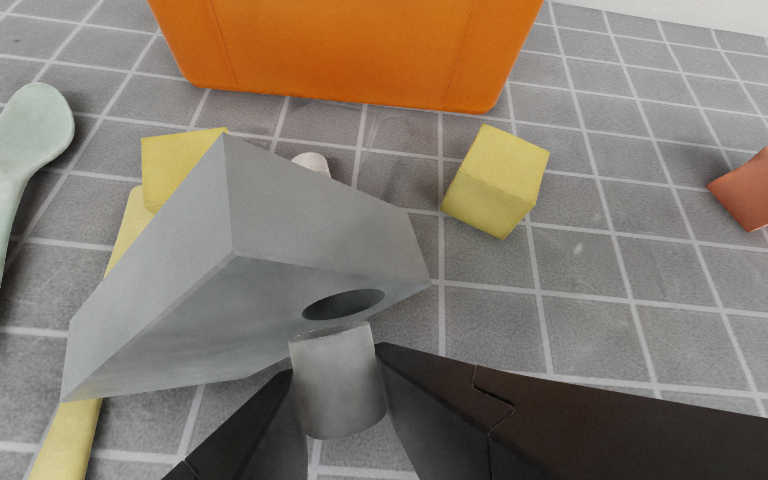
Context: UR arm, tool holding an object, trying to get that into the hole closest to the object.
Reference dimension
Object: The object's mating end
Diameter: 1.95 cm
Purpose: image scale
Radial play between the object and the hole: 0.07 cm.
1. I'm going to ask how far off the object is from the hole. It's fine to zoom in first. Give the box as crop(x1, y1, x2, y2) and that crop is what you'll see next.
crop(240, 230, 460, 450)
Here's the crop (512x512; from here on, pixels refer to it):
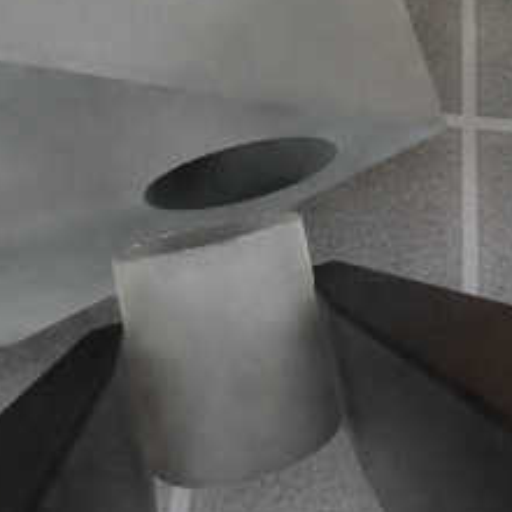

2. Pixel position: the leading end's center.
(207, 234)

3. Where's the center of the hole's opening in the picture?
(242, 176)

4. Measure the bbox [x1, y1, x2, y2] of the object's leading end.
[111, 211, 300, 260]

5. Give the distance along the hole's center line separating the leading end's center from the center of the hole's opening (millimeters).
5.1 mm

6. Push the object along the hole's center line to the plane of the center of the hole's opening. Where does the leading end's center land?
(198, 186)

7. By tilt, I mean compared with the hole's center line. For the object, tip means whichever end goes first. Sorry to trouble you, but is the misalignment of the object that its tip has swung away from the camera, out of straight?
No

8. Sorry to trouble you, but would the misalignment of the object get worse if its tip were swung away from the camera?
No

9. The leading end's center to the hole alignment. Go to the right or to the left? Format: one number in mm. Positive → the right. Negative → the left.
4.8

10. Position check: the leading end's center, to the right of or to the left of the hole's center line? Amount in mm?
left, 4.8 mm

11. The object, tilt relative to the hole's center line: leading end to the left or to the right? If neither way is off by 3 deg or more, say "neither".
neither
